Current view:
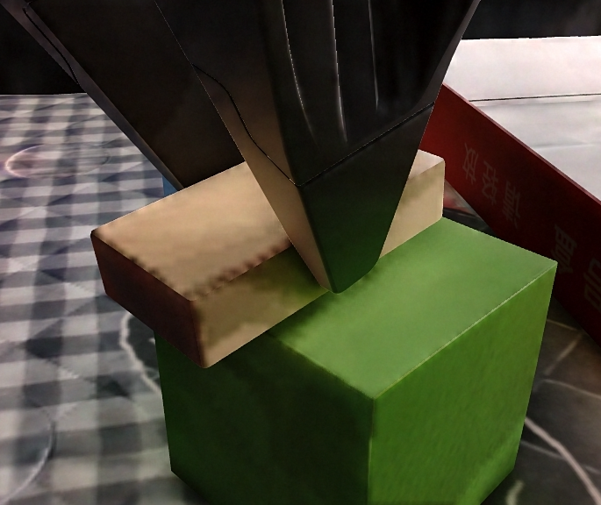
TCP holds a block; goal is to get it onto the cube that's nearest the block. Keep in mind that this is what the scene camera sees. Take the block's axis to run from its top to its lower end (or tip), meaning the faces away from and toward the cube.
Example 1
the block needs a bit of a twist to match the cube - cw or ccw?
ccw

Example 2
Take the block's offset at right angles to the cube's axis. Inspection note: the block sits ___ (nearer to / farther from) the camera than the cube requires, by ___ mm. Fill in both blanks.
Nearer to, 6.7 mm

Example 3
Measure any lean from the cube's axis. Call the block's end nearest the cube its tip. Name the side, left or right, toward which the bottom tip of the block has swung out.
right

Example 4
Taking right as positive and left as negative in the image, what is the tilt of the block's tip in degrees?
4°

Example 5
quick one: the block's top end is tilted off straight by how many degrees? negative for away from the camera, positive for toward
+4°

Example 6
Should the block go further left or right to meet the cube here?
right

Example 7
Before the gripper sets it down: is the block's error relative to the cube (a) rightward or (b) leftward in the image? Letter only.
b
